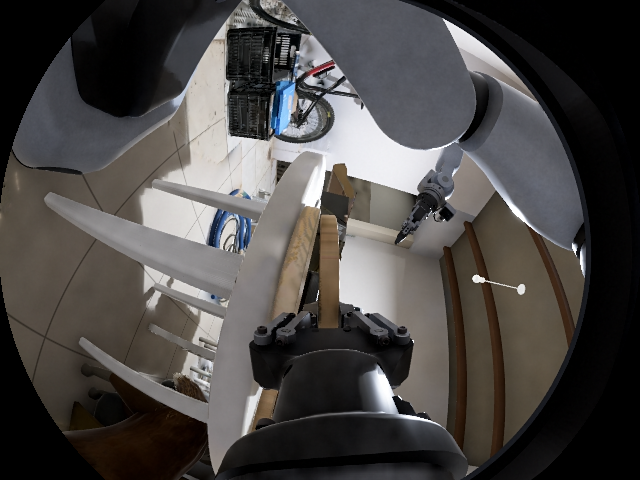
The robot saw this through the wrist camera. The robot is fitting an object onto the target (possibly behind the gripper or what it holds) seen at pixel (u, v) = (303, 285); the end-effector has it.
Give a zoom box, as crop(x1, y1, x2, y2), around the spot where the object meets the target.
crop(210, 110, 480, 380)
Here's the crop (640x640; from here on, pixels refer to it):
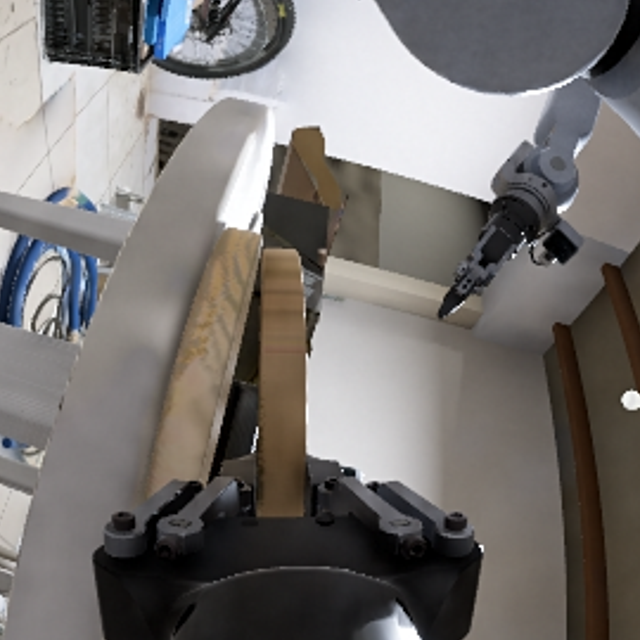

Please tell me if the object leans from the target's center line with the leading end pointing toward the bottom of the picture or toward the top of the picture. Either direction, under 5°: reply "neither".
Down

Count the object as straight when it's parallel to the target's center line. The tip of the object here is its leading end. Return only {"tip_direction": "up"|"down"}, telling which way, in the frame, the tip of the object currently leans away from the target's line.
{"tip_direction": "down"}

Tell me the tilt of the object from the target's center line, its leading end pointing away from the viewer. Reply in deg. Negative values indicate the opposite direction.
+3

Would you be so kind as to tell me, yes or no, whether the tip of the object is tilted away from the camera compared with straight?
Yes

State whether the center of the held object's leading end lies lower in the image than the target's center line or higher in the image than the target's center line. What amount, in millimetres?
Lower, 1.5 mm

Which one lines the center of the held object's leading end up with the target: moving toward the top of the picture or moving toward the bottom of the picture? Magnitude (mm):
Up, 1.5 mm

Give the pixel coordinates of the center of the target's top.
[220, 415]

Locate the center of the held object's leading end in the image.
[258, 427]

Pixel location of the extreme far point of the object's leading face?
[259, 425]

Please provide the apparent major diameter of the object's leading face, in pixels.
356 px

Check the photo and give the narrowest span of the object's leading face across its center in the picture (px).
6 px

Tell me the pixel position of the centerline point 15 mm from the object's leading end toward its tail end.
[284, 428]

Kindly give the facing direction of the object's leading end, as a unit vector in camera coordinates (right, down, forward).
[-1.00, -0.02, 0.01]

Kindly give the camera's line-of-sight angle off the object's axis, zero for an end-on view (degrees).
90°

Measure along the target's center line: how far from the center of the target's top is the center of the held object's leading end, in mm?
22.8 mm

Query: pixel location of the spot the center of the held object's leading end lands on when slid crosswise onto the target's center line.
[260, 425]

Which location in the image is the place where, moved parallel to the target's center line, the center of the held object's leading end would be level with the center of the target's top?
[220, 418]
